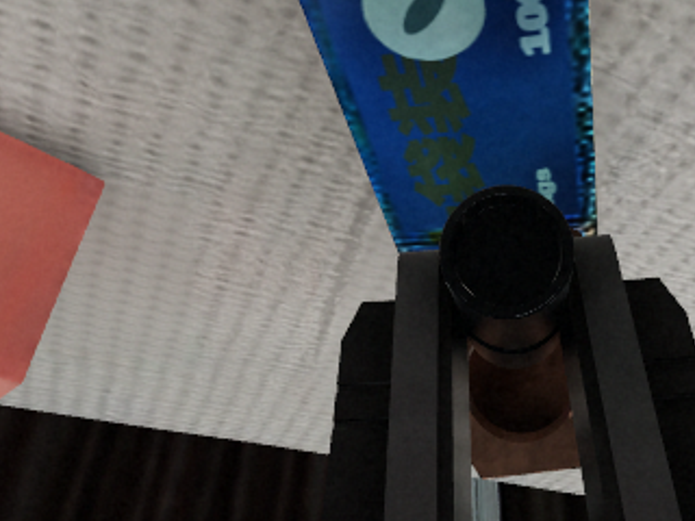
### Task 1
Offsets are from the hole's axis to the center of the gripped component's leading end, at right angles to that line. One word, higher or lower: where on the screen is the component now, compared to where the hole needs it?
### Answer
higher
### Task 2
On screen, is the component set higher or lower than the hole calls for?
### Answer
higher
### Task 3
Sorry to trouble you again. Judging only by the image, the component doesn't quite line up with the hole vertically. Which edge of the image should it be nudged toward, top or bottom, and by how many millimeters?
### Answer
Bottom, 10.9 mm
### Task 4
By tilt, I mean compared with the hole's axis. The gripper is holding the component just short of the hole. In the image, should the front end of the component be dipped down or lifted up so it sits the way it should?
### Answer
up
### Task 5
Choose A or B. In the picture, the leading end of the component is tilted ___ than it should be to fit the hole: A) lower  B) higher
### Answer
A
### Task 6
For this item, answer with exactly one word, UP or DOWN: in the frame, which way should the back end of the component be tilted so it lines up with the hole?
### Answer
DOWN
